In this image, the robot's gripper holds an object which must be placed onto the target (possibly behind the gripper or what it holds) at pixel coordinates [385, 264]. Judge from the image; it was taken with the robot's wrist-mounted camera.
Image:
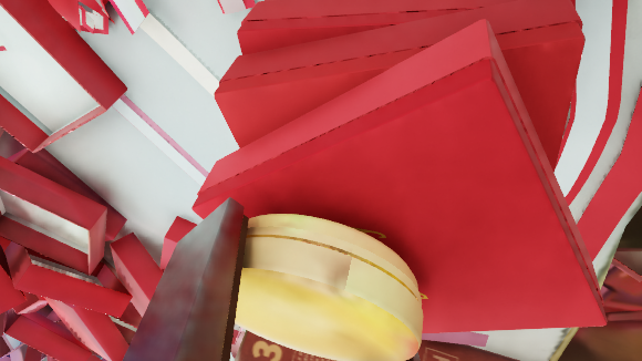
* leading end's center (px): [317, 268]
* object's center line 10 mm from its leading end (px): [308, 300]
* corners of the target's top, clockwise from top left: [187, 209], [494, 75], [610, 328], [343, 338]
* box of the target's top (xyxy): [187, 75, 610, 338]
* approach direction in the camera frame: [0.27, -0.73, 0.63]
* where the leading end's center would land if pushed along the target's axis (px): [322, 248]

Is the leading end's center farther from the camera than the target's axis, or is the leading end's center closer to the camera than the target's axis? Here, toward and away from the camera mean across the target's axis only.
closer

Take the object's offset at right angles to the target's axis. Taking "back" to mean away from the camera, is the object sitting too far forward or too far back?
too far forward

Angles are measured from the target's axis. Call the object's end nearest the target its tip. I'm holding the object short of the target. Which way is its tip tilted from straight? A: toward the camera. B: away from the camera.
A

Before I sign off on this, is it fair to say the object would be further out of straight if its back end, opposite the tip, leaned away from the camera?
Yes
